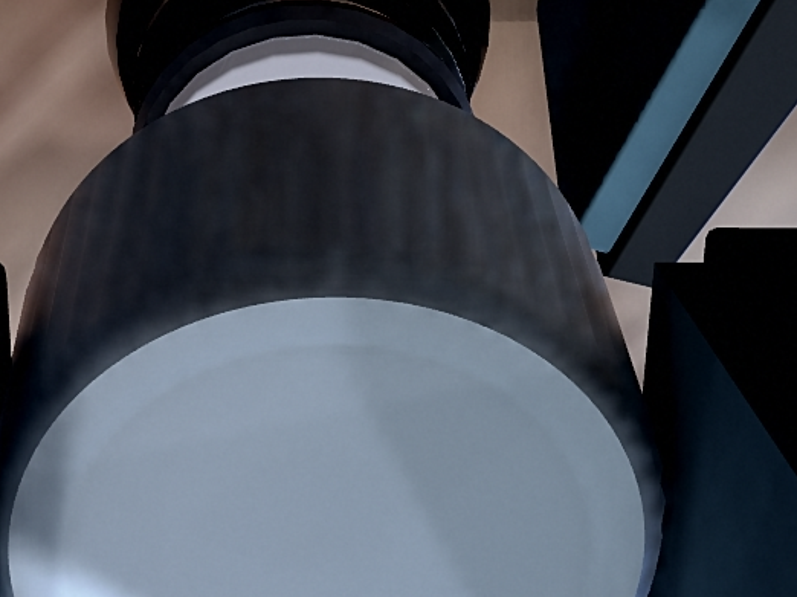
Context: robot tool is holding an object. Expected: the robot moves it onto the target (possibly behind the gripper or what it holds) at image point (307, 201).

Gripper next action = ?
It's lined up and straight, so push it straight on.
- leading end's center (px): [315, 341]
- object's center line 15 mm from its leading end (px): [326, 550]
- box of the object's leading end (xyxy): [24, 74, 601, 562]
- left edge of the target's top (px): [144, 210]
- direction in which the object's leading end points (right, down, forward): [-0.02, -0.50, 0.86]
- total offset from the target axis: 0.16 cm
